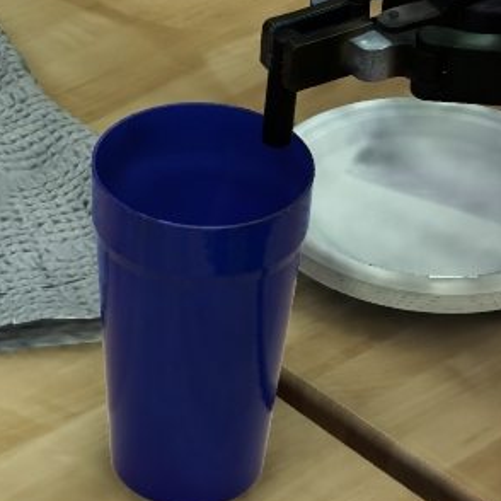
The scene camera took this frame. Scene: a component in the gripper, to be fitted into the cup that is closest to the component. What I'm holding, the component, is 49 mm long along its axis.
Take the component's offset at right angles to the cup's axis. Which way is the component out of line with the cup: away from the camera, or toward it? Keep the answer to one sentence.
It is out of line away from the camera.

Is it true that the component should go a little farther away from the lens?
No

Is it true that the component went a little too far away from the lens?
Yes

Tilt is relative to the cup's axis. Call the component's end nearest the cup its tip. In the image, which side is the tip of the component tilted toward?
Left

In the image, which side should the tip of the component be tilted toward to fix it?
Right

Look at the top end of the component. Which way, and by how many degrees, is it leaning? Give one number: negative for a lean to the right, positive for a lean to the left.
-2°

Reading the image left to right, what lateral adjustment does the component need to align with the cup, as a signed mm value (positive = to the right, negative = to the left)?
-28.0 mm
